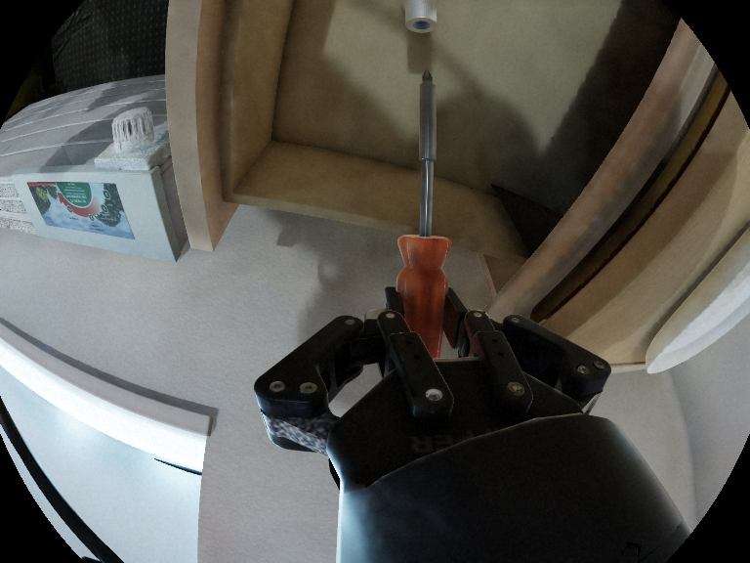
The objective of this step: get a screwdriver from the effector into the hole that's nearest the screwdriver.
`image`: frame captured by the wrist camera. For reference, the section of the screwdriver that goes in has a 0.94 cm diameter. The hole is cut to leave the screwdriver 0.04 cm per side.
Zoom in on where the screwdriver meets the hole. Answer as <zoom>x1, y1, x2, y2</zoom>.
<zoom>370, 10, 500, 140</zoom>
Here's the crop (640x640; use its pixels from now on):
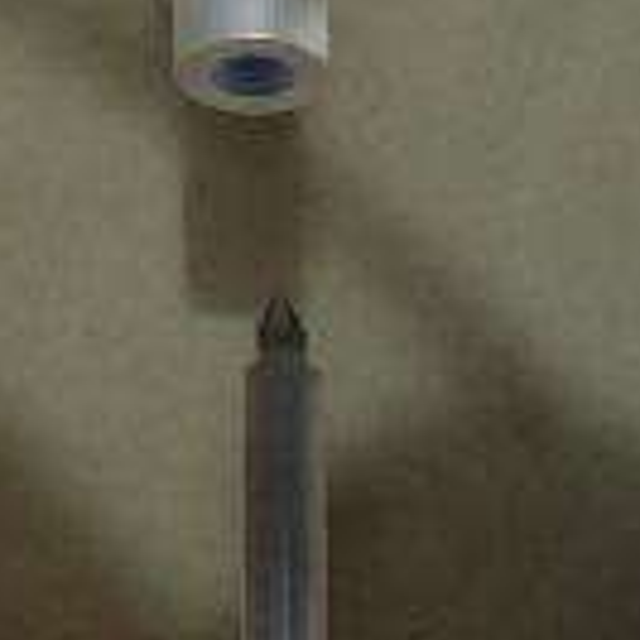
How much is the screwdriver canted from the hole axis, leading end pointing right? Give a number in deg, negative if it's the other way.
0
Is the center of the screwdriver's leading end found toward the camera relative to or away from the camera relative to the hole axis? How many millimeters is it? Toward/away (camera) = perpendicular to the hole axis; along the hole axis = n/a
7.3 mm away
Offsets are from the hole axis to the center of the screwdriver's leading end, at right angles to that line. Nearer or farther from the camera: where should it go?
nearer
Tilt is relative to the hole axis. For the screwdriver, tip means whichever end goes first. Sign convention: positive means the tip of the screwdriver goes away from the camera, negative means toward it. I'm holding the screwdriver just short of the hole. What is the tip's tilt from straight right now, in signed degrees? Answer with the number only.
4
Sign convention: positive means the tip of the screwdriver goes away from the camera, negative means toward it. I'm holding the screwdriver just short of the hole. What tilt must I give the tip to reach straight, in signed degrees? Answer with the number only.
-4
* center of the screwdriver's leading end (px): x=280, y=295
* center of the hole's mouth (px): x=252, y=76
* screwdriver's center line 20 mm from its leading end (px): x=283, y=435
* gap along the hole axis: 29.8 mm
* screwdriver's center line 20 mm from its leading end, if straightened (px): x=284, y=439
